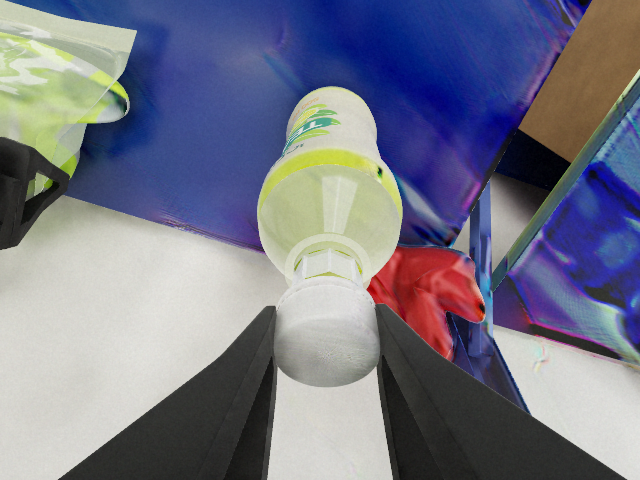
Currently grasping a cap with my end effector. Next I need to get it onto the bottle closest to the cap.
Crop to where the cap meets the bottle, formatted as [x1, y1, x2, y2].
[290, 210, 450, 370]
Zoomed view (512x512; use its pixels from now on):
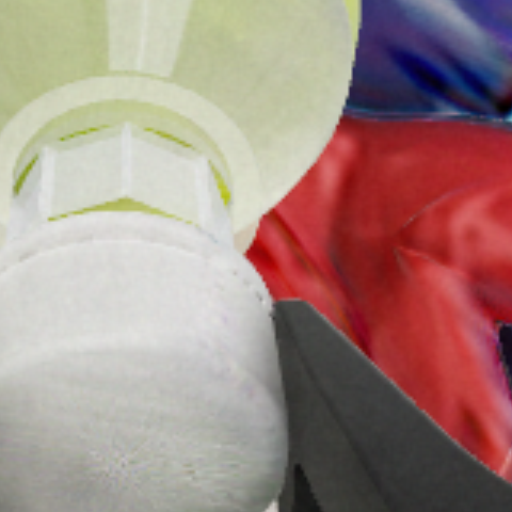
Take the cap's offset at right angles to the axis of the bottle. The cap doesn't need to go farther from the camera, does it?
Yes, it does.
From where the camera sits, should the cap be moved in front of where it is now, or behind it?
behind
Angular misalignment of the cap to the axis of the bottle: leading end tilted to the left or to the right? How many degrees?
Left, 0.6°
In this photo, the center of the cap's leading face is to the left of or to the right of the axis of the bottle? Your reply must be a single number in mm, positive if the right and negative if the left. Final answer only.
-0.5
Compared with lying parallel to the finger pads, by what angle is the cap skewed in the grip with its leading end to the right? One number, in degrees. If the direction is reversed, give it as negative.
+1.0
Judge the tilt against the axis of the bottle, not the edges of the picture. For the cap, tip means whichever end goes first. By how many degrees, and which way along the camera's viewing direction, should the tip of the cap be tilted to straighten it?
2.7° away from the camera
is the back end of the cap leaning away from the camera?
yes
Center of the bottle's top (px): (121, 281)
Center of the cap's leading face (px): (116, 334)
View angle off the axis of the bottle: 39.7°
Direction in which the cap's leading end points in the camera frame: [0.01, -0.56, 0.83]
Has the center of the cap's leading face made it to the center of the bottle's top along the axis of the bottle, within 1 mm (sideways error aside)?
No
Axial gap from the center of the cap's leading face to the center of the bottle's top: 9.8 mm
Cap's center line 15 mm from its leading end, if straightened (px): (115, 452)
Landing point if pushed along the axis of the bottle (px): (116, 270)
